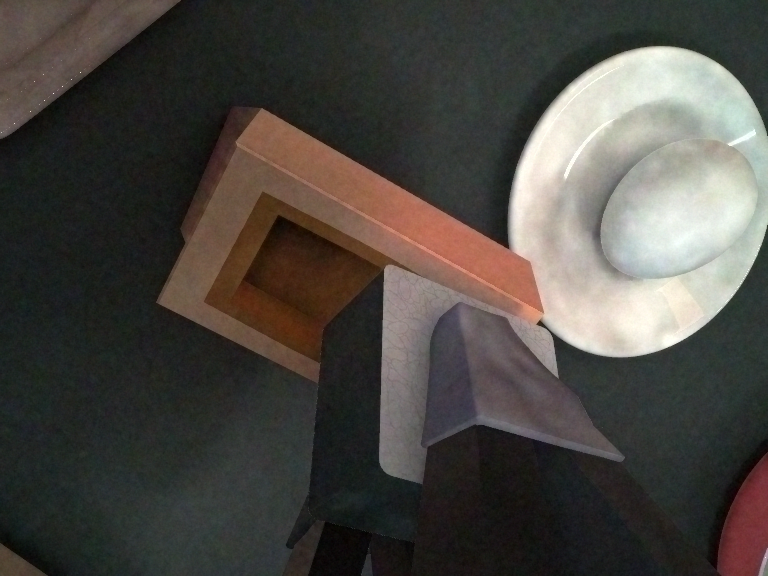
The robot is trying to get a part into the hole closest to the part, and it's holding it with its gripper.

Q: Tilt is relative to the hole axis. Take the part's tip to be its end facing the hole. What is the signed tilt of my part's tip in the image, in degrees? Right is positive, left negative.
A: -3.7°
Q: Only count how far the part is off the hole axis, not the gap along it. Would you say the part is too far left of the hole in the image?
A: No
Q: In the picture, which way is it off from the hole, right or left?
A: right
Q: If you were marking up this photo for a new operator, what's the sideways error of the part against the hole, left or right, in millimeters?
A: Right, 19 mm
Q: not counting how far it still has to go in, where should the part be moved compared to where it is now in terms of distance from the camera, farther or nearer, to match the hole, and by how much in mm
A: farther, 3 mm
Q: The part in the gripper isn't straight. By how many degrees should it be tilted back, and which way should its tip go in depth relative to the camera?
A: 24.3°, tip away from the camera
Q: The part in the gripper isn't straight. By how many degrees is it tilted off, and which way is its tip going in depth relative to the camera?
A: 24.3°, tip toward the camera
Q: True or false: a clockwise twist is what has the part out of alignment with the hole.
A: True
